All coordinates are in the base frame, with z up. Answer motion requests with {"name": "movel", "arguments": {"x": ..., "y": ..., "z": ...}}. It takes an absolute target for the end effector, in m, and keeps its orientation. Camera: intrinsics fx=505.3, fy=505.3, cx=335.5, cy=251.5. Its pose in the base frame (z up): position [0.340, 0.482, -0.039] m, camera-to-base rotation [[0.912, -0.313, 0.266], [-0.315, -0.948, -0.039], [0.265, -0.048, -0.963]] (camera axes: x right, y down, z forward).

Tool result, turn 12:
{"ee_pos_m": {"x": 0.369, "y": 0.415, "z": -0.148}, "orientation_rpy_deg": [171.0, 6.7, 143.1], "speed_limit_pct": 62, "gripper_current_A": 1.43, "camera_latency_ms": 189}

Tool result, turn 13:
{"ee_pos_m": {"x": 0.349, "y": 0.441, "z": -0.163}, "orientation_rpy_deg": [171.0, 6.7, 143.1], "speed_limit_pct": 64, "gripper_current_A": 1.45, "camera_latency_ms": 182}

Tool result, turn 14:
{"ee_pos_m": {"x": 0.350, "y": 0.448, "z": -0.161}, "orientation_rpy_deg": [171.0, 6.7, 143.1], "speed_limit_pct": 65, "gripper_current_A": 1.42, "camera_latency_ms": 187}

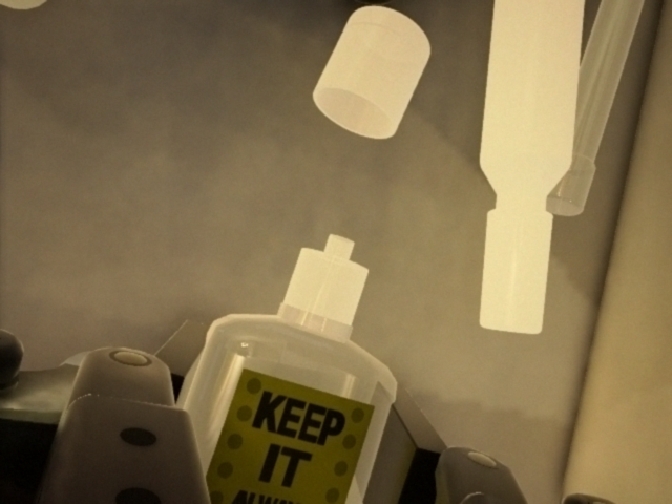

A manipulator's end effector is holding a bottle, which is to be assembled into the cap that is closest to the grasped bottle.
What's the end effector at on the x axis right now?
0.350 m

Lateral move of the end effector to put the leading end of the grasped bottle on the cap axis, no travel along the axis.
{"name": "movel", "arguments": {"x": 0.344, "y": 0.454, "z": -0.169}}
